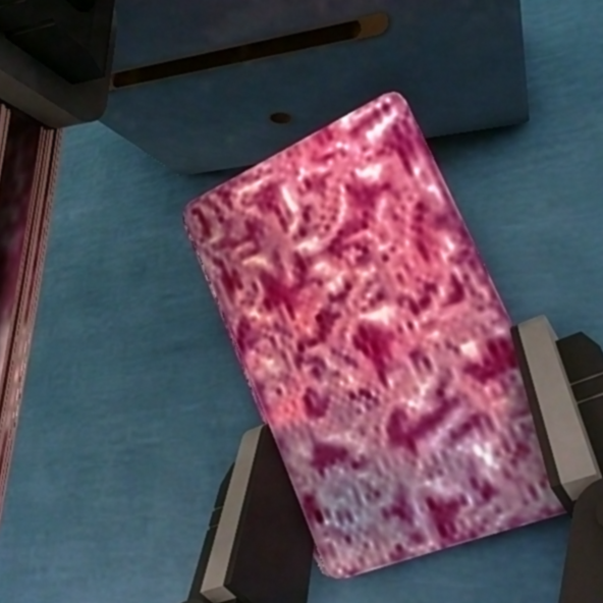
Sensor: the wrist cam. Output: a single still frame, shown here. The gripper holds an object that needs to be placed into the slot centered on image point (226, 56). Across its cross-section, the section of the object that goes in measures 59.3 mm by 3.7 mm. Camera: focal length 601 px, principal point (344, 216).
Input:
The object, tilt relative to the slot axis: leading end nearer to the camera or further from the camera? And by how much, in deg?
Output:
7° nearer
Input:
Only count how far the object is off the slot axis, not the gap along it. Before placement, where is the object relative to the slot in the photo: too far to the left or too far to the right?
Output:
It's too far to the right.
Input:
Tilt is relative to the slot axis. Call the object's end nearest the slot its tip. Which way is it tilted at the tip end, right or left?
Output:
left
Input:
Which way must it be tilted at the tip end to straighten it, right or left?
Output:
right
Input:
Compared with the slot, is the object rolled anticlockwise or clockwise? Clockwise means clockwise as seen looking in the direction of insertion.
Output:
Anticlockwise
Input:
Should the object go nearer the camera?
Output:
Yes
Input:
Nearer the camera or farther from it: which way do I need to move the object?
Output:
Nearer the camera.
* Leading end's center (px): (280, 153)
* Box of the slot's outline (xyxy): [110, 21, 358, 87]
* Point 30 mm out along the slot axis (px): (218, 184)
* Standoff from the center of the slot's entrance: 19.7 mm
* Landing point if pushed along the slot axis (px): (283, 74)
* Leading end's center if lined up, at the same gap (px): (221, 138)
